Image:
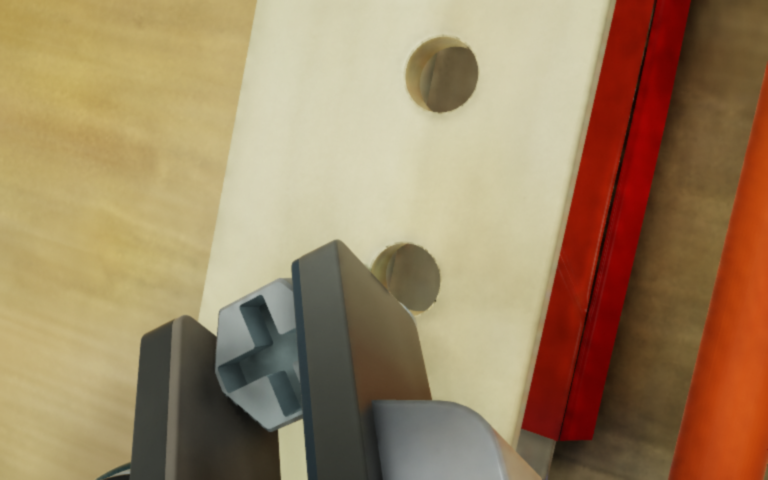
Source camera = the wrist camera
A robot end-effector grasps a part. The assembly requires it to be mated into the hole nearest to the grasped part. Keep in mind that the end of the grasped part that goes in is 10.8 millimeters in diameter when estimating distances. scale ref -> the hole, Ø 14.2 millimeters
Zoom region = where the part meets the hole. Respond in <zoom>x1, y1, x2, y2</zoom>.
<zoom>270, 160, 550, 440</zoom>
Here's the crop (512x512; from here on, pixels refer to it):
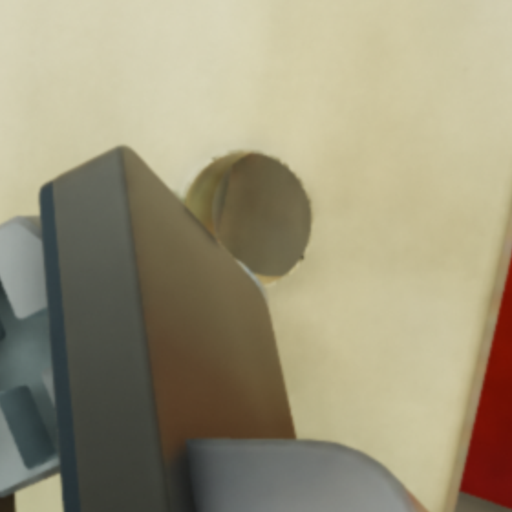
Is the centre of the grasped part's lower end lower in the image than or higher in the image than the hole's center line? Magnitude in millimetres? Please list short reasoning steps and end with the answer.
Leading end at (236, 303), hole at (245, 219)
Gap along the axis ≈ 7.7 mm
Pushed straight in, it lands at (258, 294)
Its miss has a component of 75.3 px down in the image
Scale that way ≈ 9.43 px/mm
Offset = 75.3 / 9.43 = 8.0 mm
Answer: 8.0 mm lower
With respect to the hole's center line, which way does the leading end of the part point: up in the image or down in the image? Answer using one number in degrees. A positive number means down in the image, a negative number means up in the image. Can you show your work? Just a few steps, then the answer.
Leading end at (236, 303)
50 mm back along its center line: (14, 355)
If it were straight, that would be at (20, 391)
The difference has a component of 36.6 px up in the image
At about 14.29 px/mm, that's 36.6 / 14.29 = 2.6 mm
Its rear end leans asin(2.6 / 50) = 3° that way, so its leading end points down in the image
Answer: 3
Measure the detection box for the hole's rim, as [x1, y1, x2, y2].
[181, 152, 310, 286]
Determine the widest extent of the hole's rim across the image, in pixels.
136
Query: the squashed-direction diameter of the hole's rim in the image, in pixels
128
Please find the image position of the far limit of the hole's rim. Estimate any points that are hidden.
(184, 239)
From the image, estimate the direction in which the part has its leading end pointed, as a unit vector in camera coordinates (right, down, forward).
[0.33, 0.03, 0.94]
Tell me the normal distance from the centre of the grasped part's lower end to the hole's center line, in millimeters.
8.1
